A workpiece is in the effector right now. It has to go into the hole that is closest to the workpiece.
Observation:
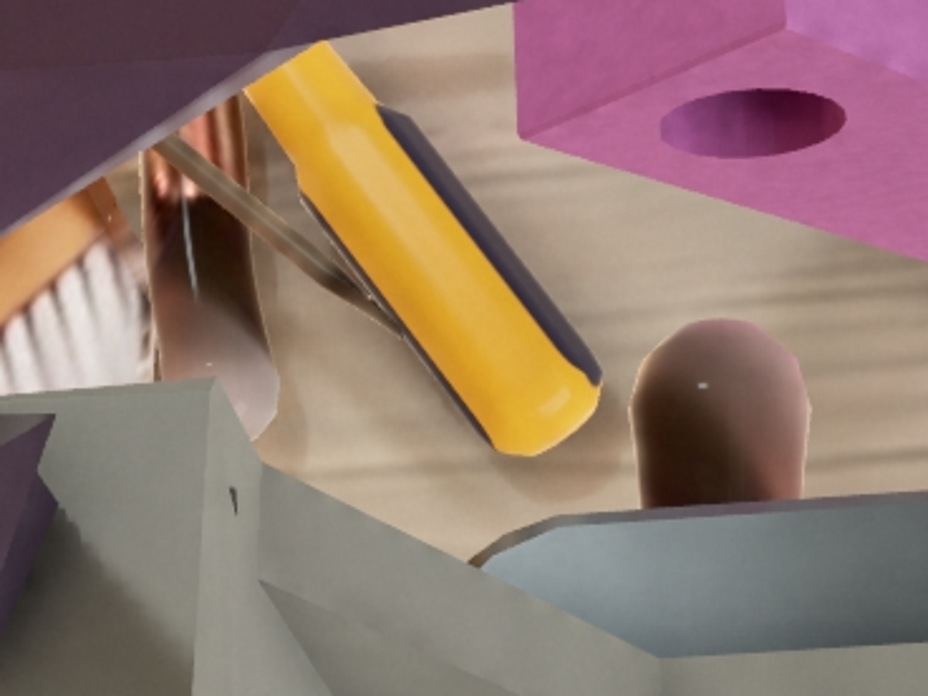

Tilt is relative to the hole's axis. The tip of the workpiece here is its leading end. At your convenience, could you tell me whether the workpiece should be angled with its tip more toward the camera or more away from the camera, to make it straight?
Toward
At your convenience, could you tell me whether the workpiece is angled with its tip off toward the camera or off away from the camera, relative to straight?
Away
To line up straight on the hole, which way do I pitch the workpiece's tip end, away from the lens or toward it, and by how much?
Toward the lens, 7.0°
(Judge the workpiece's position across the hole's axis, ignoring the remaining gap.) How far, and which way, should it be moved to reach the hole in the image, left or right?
4 mm right
